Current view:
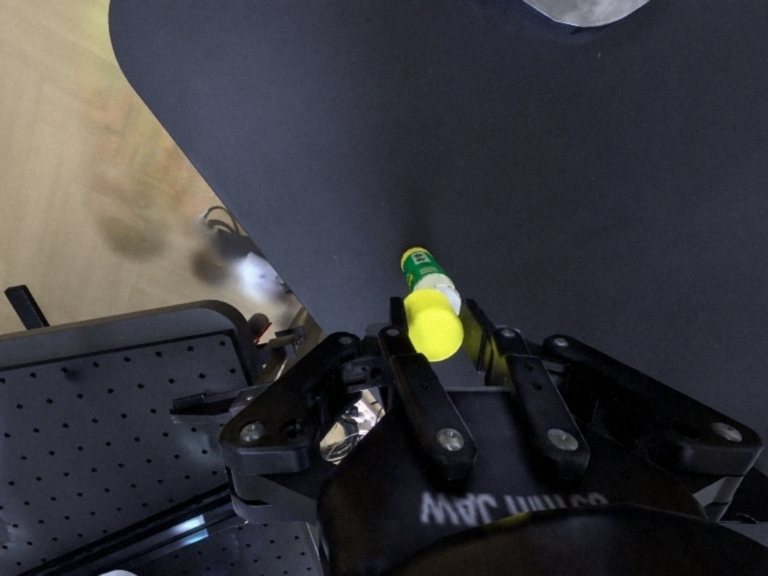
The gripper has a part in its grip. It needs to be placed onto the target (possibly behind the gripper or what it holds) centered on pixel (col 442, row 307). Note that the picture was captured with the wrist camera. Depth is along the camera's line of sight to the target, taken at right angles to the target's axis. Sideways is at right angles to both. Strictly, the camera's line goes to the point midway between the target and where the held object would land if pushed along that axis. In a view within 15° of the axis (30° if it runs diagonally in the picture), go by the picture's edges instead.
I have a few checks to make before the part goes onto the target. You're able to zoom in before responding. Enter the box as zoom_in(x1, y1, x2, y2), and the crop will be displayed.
zoom_in(340, 230, 470, 360)
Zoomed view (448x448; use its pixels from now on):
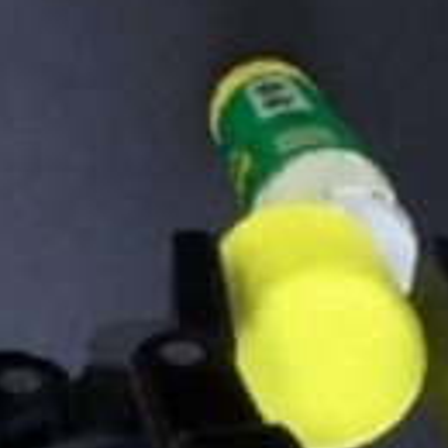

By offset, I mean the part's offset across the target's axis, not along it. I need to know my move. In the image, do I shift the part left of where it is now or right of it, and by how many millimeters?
Right of it, 10 mm

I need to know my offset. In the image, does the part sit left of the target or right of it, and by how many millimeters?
Left of it, 10 mm

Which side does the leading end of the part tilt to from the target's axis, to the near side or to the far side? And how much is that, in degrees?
0 degrees

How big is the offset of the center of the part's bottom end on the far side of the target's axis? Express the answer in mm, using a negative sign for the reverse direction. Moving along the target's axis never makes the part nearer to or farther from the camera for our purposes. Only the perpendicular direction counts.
-6
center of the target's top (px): (351, 266)
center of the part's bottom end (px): (295, 285)
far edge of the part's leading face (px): (331, 356)
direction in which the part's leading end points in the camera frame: [-0.03, -0.34, 0.94]
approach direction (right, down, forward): [-0.04, -0.33, 0.94]
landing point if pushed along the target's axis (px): (286, 262)
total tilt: 1 degree
